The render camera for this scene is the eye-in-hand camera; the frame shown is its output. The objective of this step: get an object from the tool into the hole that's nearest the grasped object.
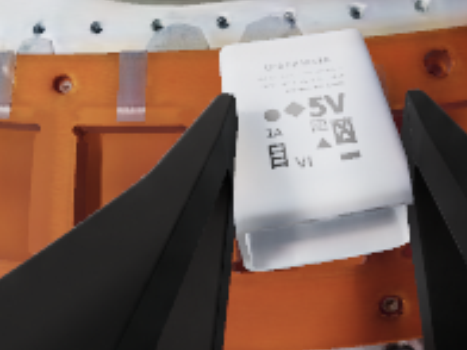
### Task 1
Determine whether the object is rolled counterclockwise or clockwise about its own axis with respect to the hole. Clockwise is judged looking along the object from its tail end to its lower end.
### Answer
Counterclockwise

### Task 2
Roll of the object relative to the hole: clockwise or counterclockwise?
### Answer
Counterclockwise

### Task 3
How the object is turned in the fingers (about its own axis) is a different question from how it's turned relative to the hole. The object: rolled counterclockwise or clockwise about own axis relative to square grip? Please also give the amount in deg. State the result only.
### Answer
Counterclockwise, 10°

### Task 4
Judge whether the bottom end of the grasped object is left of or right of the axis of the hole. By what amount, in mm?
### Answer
Right, 5 mm

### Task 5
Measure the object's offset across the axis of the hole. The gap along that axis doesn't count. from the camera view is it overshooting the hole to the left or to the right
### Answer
to the right

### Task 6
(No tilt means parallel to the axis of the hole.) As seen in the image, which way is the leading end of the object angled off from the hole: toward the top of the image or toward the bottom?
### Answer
bottom

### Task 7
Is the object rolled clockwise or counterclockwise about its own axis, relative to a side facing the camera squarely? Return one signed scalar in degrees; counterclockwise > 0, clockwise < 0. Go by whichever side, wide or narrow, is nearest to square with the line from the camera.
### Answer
+10

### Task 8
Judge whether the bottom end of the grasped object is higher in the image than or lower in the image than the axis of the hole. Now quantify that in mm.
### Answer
0 mm

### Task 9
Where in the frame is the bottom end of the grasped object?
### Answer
(309,170)

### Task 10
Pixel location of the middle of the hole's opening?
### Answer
(292,193)

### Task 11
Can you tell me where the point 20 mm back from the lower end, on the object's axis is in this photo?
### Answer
(309,123)

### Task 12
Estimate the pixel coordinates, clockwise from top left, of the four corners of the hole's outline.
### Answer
(225,122), (349,113), (366,264), (231,273)

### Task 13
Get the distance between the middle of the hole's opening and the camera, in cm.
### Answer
17.6 cm

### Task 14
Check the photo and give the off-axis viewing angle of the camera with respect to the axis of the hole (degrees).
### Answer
8°

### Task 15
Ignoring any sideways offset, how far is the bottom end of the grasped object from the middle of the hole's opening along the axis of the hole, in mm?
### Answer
Can't tell exactly when looking along the axis: probably 28 to 47 mm. A look from the side would settle it.

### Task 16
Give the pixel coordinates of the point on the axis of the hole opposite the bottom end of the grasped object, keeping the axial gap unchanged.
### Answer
(288,170)

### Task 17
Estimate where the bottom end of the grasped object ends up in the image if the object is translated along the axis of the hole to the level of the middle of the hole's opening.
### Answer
(309,193)
